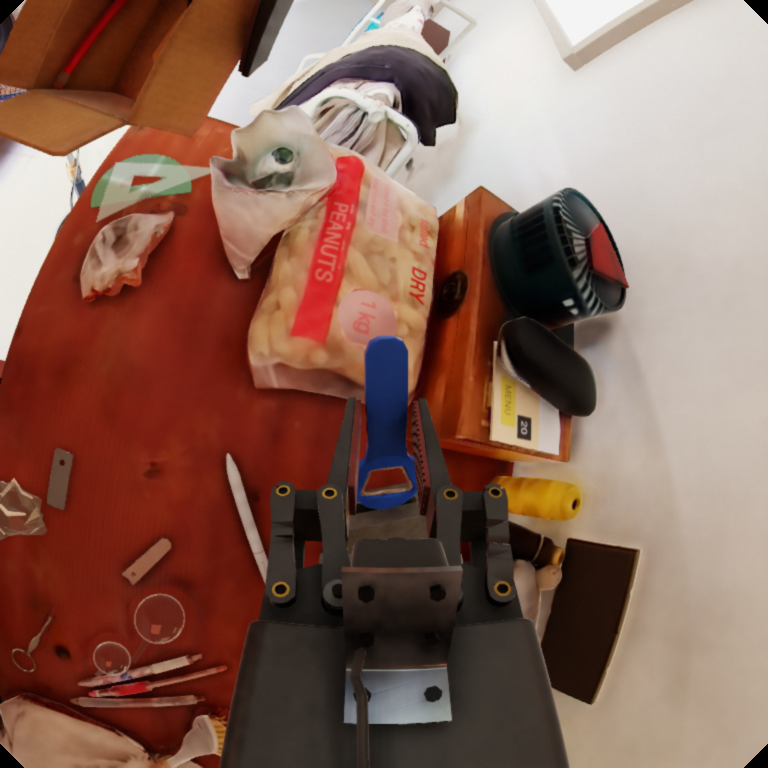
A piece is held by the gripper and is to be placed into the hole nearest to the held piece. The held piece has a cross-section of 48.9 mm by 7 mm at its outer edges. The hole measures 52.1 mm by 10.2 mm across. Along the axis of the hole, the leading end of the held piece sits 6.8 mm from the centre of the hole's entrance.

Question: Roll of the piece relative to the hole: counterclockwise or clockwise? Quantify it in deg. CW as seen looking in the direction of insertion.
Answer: 6° clockwise
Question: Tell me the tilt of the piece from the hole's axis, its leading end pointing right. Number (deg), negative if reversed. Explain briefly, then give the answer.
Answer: Leading end at (386, 506)
50 mm back along its center line: (386, 450)
If it were straight, that would be at (387, 449)
The difference has a component of 1.0 px left
At about 1.57 px/mm, that's 1.0 / 1.57 = 0.6 mm
Its back end leans asin(0.6 / 50) = 1° that way, so its leading end points right
Answer: 1
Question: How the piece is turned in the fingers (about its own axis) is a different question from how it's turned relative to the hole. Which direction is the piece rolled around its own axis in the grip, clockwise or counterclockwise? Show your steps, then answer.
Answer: Across its leading end, its midline runs from (374, 508) to (398, 505)
Square in the fingers, that would run from (374, 506) to (398, 506)
So it's rolled about 10° counterclockwise
Answer: Counterclockwise
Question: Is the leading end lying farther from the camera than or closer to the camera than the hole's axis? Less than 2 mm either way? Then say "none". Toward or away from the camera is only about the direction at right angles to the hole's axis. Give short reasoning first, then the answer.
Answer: Leading end at (386, 506), hole at (382, 504)
Gap along the axis ≈ 6.8 mm
Pushed straight in, it lands at (386, 513)
Its miss has a component of 9.2 px closer to the camera
Scale that way ≈ 0.92 px/mm
Offset = 9.2 / 0.92 = 10.0 mm
Answer: Closer
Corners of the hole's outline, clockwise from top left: (346, 505), (413, 493), (417, 501), (349, 514)
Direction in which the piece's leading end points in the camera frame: [0.00, 0.91, 0.42]
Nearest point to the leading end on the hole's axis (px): (382, 497)
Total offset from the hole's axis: 10.4 mm
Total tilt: 1°
